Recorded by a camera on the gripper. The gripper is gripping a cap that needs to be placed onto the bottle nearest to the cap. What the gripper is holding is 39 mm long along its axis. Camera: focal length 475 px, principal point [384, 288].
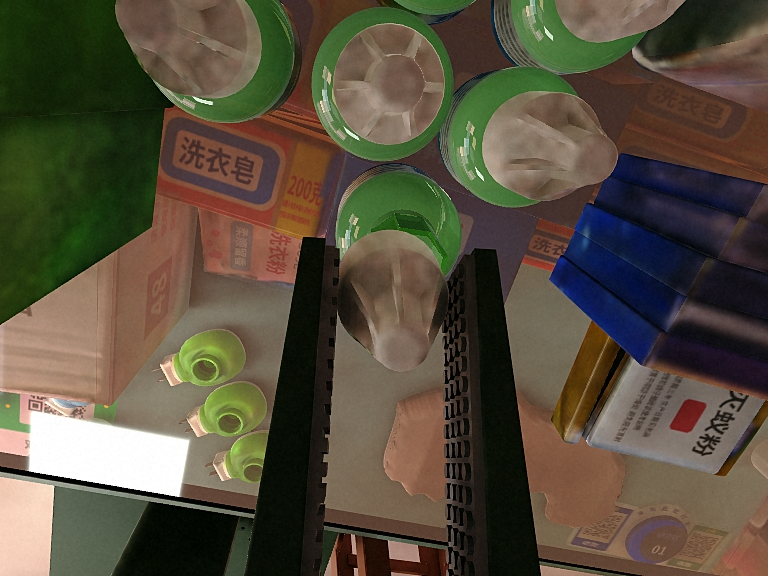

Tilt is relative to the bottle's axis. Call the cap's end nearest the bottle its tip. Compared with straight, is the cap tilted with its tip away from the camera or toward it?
It's tilted with its tip away from the camera.

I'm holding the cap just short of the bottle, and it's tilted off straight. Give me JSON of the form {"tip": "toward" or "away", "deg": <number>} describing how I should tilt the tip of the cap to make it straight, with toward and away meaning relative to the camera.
{"tip": "toward", "deg": 2}

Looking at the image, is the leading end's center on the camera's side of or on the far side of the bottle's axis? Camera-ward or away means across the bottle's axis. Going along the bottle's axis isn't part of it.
far side

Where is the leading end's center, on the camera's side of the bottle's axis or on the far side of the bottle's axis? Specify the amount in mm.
far side, 1 mm
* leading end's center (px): [388, 280]
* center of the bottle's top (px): [408, 266]
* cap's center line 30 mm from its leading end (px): [398, 329]
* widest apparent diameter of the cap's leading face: 103 px
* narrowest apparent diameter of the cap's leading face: 97 px
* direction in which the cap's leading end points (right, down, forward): [-0.06, -0.35, 0.94]
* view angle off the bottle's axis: 20 degrees
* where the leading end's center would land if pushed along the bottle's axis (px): [388, 276]
